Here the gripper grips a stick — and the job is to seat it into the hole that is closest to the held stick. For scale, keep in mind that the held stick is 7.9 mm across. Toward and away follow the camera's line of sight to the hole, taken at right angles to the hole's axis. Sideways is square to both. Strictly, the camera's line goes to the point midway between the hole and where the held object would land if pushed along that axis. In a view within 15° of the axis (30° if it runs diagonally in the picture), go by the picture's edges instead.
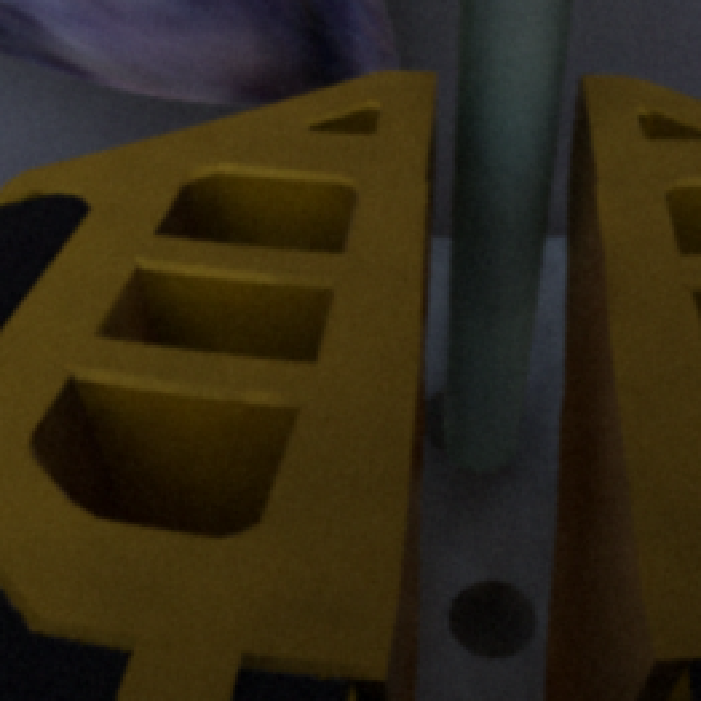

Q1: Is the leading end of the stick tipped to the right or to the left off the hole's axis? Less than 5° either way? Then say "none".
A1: right

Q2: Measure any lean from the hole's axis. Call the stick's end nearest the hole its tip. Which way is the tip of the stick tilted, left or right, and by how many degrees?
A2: Right, 14.4 degrees

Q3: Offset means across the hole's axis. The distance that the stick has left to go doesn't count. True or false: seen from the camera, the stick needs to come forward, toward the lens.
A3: False

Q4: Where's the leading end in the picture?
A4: [481, 440]

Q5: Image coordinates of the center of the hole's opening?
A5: [461, 422]

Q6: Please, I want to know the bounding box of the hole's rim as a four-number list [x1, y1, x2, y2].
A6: [420, 387, 501, 458]

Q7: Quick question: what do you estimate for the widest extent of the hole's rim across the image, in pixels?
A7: 82

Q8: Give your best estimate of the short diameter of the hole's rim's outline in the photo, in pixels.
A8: 69

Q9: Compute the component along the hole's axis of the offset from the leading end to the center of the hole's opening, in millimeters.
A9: 9.6

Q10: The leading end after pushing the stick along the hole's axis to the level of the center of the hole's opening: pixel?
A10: [459, 467]

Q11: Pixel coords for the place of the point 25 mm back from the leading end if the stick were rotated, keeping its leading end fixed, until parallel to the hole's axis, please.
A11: [550, 350]
